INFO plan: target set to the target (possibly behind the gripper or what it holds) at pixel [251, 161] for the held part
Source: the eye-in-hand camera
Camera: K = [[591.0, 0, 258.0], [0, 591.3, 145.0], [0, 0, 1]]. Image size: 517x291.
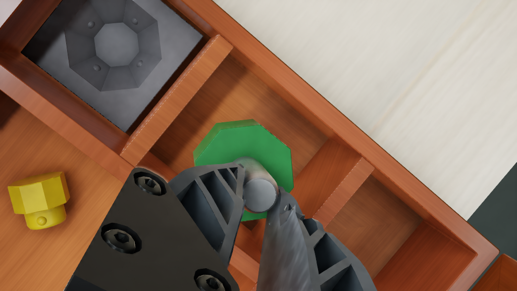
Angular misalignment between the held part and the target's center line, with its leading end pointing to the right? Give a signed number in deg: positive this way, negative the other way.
-1

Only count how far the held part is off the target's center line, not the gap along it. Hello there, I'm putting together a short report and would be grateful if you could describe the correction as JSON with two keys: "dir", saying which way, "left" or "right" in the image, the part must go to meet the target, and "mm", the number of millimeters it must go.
{"dir": "right", "mm": 5}

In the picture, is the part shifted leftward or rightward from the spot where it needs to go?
It's shifted leftward.

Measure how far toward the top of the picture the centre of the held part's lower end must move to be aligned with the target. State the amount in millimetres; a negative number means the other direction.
0
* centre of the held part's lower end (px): [238, 164]
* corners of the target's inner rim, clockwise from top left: [234, 46], [363, 156], [267, 270], [134, 167]
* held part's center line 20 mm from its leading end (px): [246, 176]
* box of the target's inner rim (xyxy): [134, 46, 363, 270]
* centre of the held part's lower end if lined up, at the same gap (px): [252, 163]
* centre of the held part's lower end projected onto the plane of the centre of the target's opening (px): [237, 162]
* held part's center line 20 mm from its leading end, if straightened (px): [245, 176]
